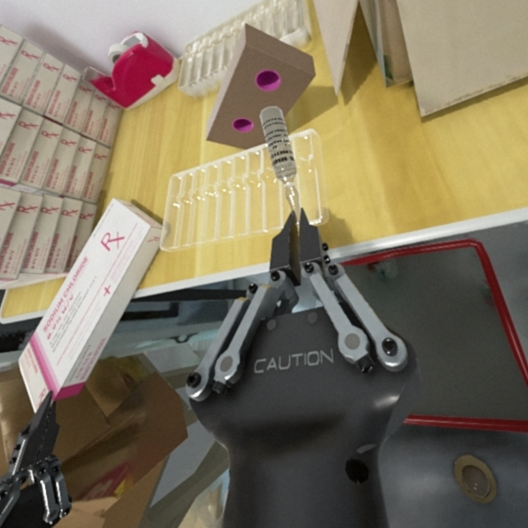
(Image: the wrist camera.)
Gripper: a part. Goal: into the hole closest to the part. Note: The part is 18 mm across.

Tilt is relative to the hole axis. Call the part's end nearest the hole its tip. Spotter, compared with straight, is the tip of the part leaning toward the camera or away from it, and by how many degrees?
Toward the camera, 13°

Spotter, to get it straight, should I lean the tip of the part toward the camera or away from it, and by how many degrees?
Away from the camera, 13°

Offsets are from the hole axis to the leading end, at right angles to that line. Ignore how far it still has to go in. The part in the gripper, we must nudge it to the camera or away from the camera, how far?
To the camera, 6.1 mm.

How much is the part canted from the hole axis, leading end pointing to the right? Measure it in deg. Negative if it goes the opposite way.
-10

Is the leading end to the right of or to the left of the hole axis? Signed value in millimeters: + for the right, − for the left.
0.0
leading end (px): (270, 112)
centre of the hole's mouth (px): (268, 80)
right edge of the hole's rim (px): (279, 80)
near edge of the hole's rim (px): (267, 70)
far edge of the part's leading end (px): (270, 117)
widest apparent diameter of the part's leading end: 22 px
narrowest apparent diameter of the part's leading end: 11 px
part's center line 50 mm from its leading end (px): (285, 170)
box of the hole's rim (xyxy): [256, 70, 279, 89]
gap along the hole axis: 27.4 mm
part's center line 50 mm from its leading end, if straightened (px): (274, 166)
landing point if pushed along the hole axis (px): (268, 86)
